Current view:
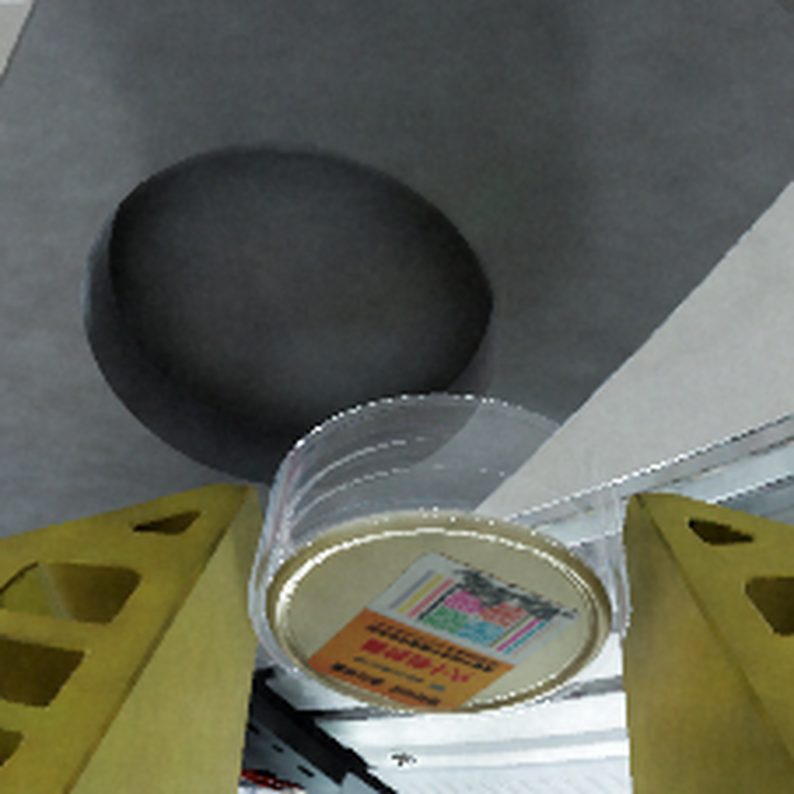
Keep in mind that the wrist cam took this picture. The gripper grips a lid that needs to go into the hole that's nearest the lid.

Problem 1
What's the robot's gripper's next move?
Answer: Shift the lid 18.6 mm left and 21.5 mm towards the camera. Then guide it straight in.
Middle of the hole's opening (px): [284, 340]
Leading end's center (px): [443, 525]
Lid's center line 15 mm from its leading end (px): [437, 632]
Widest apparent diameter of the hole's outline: 421 px
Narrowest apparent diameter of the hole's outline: 336 px
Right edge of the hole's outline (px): [496, 361]
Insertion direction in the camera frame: [0.05, -0.47, 0.88]
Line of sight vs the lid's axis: 47.9 degrees
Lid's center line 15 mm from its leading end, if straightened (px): [442, 633]
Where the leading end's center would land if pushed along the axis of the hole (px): [443, 505]
